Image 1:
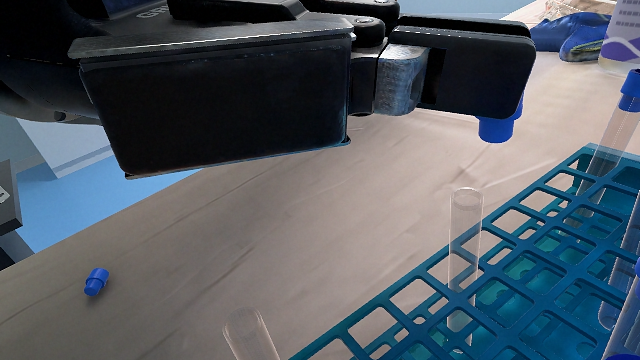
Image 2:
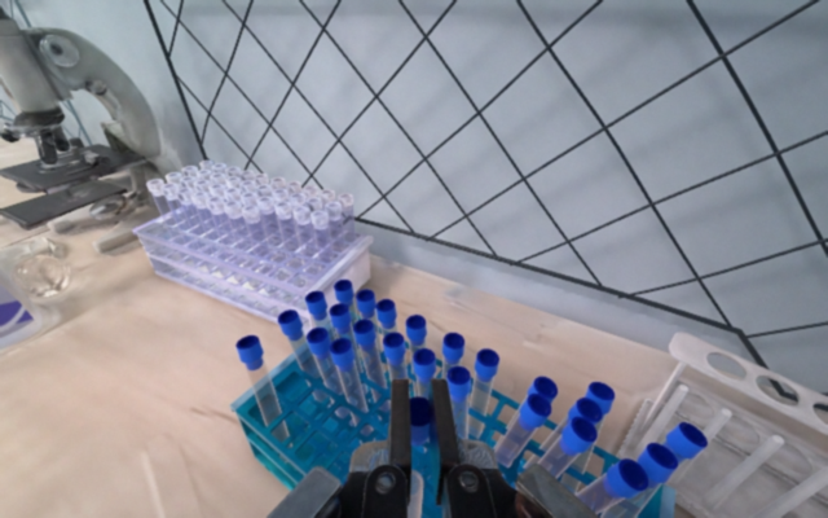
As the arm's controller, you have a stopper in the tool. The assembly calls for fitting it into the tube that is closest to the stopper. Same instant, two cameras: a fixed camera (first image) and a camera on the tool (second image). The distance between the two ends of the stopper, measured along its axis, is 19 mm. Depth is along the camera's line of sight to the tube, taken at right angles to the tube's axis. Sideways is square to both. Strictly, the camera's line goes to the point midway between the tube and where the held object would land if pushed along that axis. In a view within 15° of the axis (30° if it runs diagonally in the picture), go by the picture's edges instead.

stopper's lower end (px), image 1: [494, 136]
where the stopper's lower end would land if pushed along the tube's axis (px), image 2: [415, 465]
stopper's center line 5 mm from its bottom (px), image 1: [496, 122]
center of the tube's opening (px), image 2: [410, 483]

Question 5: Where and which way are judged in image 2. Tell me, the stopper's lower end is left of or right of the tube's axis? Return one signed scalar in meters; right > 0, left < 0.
0.0018

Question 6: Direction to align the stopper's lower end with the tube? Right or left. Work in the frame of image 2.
left
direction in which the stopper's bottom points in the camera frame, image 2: [-0.03, 0.81, 0.58]
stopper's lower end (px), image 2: [416, 435]
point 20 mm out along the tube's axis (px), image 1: [469, 150]
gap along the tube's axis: 0.0268 m
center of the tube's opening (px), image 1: [466, 196]

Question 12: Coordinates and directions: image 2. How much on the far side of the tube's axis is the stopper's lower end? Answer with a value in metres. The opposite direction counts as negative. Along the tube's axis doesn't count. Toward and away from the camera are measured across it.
0.0077

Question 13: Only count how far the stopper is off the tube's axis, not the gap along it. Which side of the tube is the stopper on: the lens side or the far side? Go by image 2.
the far side
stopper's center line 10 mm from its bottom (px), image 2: [417, 423]
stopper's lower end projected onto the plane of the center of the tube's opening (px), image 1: [489, 201]
